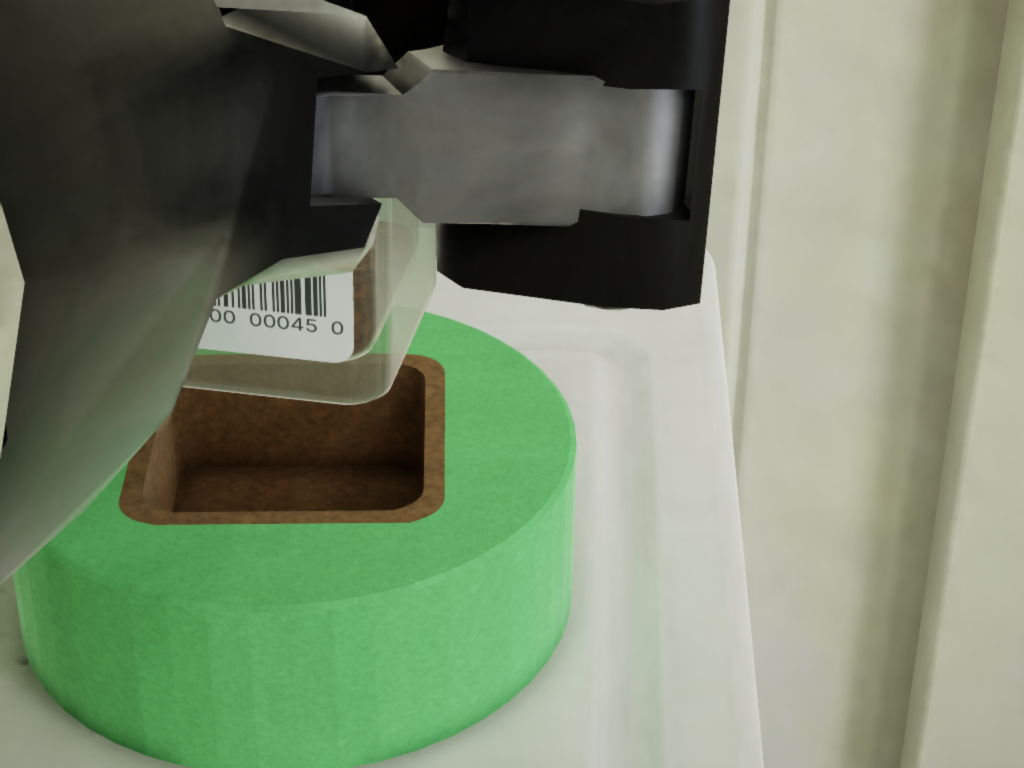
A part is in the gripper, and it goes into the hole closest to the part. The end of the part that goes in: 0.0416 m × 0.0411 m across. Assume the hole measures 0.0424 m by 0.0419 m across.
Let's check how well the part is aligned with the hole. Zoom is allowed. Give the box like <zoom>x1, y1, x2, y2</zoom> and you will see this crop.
<zoom>0, 110, 560, 670</zoom>
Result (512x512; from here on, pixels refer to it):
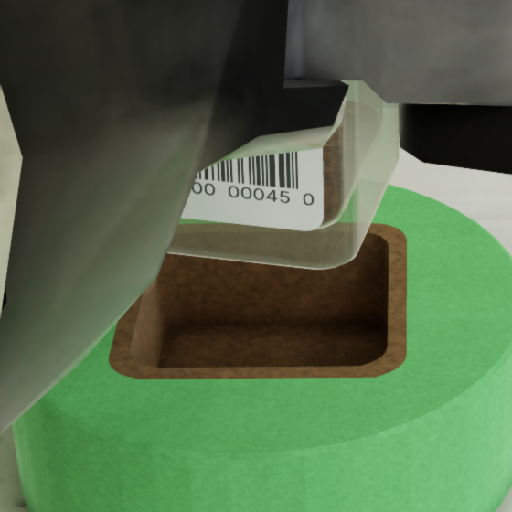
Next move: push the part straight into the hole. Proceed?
Not yet. Twist the part 11° counterclockwise, as seen from its upper end. Then guide it straight in.
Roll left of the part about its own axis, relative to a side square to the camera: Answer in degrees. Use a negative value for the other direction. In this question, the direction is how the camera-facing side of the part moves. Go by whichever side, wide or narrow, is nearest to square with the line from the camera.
16
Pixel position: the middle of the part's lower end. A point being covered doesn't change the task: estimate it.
(258, 205)
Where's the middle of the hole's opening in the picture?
(265, 295)
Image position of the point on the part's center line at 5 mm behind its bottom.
(257, 178)
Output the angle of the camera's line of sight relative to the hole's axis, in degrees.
57°
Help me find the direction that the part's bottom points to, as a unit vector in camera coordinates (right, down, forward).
[-0.02, 0.87, 0.50]
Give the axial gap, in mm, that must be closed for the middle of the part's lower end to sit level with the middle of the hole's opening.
17.7 mm
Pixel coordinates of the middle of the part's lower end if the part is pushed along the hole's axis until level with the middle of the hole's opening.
(263, 295)
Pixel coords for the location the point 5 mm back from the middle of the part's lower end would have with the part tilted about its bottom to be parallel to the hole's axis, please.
(256, 178)
